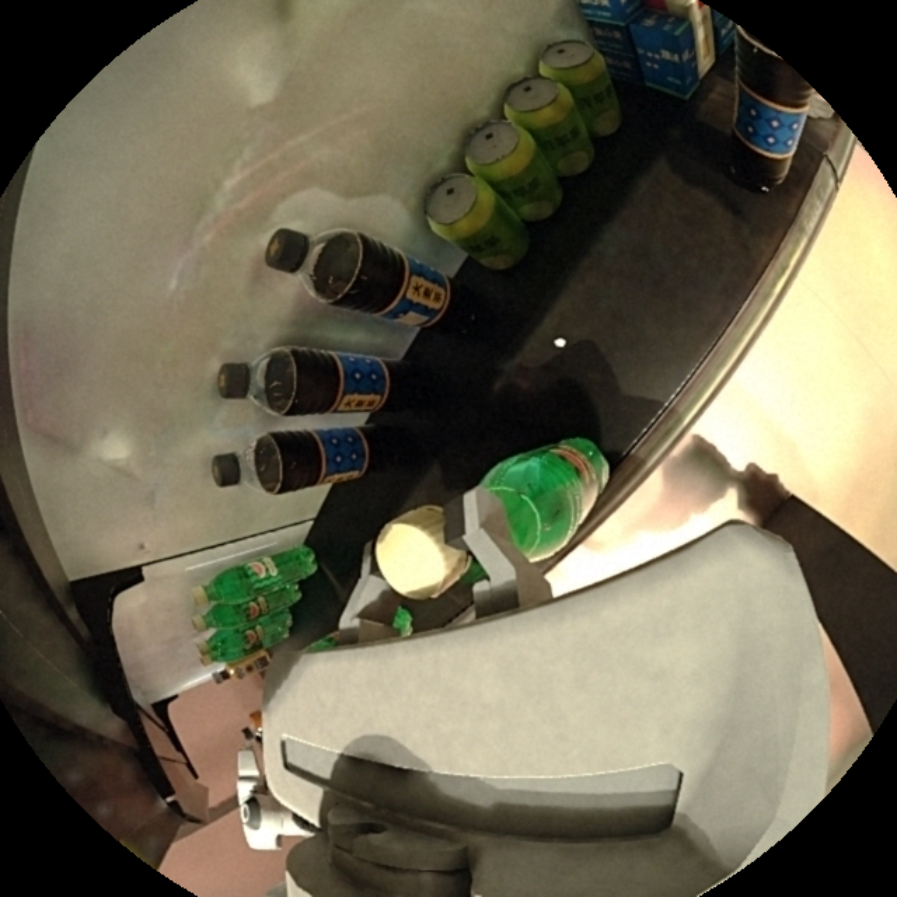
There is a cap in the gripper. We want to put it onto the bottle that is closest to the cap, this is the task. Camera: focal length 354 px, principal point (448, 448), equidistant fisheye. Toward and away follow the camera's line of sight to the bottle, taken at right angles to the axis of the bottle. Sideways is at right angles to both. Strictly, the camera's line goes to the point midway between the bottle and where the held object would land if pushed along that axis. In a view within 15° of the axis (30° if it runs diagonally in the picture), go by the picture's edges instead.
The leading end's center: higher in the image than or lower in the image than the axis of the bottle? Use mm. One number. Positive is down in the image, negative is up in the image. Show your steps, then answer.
Leading end at (436, 544), bottle at (458, 555)
Gap along the axis ≈ 8.7 mm
Pushed straight on, it lands at (448, 537)
Its miss has a component of 20.7 px up in the image
Scale that way ≈ 2.49 px/mm
Offset = 20.7 / 2.49 = 8.3 mm
=> -8.3
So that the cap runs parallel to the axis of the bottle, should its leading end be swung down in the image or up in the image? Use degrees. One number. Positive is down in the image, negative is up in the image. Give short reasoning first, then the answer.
Leading end at (436, 544)
10 mm back along its center line: (421, 553)
If it were straight, that would be at (420, 552)
The difference has a component of 1.5 px down in the image
At about 2.79 px/mm, that's 1.5 / 2.79 = 0.5 mm
Its tail end leans asin(0.5 / 10) = 3° that way, so its leading end points up in the image
=> 3
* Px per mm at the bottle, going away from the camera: 2.0
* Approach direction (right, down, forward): [0.54, -0.10, 0.83]
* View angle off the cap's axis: 39°
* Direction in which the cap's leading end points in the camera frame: [0.50, -0.13, 0.86]
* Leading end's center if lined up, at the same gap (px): (446, 563)
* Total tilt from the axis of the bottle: 3°
